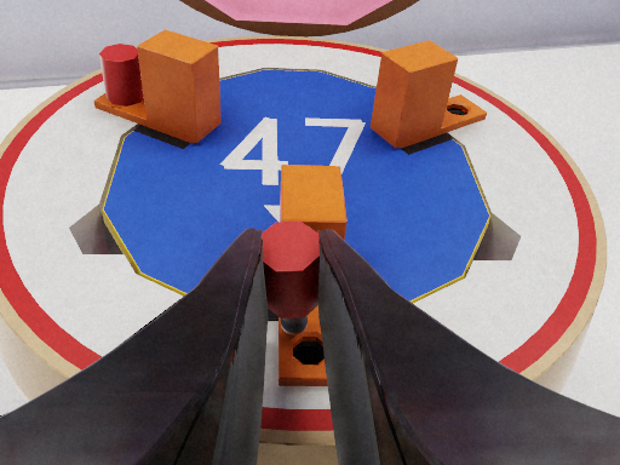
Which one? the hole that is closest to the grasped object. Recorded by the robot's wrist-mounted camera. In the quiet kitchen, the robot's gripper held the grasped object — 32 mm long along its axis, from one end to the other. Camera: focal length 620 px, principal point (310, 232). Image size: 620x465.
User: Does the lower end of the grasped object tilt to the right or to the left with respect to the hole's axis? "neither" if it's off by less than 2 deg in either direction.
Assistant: right

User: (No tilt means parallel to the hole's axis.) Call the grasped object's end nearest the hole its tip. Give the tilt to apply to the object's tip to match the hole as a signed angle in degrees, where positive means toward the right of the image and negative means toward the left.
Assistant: -4°

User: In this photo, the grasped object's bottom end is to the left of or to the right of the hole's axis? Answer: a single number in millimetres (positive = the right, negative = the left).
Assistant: -3.7

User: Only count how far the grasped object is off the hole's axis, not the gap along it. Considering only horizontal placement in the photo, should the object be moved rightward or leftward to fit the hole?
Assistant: It should be moved rightward.

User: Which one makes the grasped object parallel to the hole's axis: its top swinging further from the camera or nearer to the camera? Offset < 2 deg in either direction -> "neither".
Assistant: further

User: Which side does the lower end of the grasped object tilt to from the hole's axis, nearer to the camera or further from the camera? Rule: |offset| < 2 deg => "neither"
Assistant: further

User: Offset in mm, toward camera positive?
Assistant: -3.6 mm

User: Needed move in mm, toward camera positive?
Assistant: 3.6 mm
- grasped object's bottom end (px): (294, 330)
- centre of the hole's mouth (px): (309, 348)
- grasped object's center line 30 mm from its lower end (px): (289, 250)
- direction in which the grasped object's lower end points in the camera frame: [0.02, 0.63, 0.77]
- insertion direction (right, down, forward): [-0.07, 0.74, 0.67]
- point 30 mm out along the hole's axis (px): (320, 252)
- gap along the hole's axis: 1.2 mm
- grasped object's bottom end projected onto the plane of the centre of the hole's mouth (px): (294, 334)
